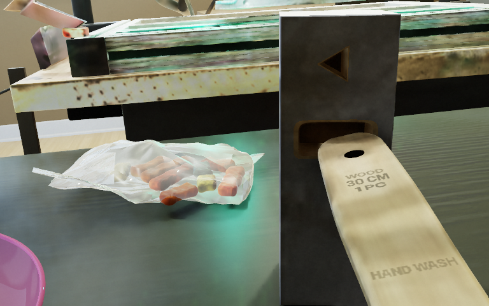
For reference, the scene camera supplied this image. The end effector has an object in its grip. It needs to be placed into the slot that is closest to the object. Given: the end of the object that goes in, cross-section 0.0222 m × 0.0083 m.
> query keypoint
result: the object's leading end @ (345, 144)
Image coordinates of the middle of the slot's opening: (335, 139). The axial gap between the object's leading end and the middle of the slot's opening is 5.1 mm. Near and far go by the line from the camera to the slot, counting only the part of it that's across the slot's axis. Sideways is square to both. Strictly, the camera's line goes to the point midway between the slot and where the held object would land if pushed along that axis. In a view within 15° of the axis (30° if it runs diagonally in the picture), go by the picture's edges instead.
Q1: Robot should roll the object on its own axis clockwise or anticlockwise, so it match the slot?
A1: clockwise
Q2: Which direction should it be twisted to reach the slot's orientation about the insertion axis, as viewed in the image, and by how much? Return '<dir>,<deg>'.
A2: clockwise,13
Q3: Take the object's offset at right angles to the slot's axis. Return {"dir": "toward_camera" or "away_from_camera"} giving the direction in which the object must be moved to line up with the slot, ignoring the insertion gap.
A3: {"dir": "toward_camera"}
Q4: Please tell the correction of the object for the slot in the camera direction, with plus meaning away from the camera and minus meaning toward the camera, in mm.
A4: -2 mm
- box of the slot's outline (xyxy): [298, 121, 373, 156]
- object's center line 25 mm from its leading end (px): (357, 166)
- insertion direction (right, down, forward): [0.06, -0.30, 0.95]
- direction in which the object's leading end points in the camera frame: [0.04, -0.30, 0.95]
